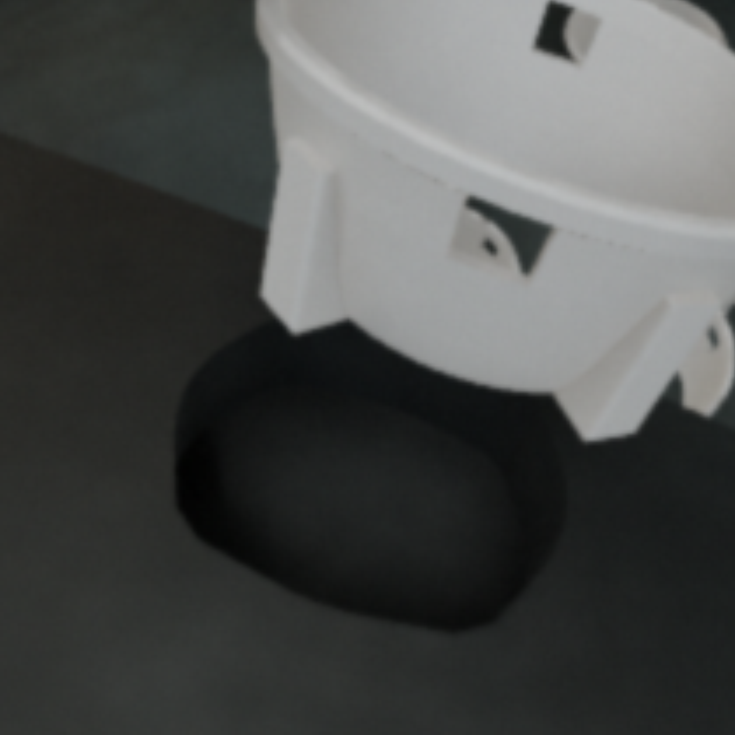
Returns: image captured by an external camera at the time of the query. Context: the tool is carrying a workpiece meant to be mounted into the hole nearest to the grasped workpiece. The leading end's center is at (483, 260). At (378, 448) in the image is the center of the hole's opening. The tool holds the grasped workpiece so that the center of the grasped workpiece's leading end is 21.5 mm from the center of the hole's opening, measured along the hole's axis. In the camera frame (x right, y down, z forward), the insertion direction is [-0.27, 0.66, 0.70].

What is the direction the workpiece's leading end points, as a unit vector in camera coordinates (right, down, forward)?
[-0.26, 0.64, 0.72]

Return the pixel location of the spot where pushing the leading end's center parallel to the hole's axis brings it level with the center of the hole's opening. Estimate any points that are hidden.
(405, 458)

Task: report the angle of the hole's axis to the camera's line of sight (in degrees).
45.9 deg

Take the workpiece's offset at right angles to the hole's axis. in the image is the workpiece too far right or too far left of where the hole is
too far right

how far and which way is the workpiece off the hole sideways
2.5 mm right

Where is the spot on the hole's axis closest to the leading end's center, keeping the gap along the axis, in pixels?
(450, 248)

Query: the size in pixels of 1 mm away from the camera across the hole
8.0

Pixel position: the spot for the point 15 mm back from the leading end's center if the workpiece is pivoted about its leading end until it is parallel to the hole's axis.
(555, 79)

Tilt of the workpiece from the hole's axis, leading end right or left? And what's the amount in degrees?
right, 0.3 deg

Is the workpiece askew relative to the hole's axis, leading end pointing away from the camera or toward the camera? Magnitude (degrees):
away, 1.5 deg
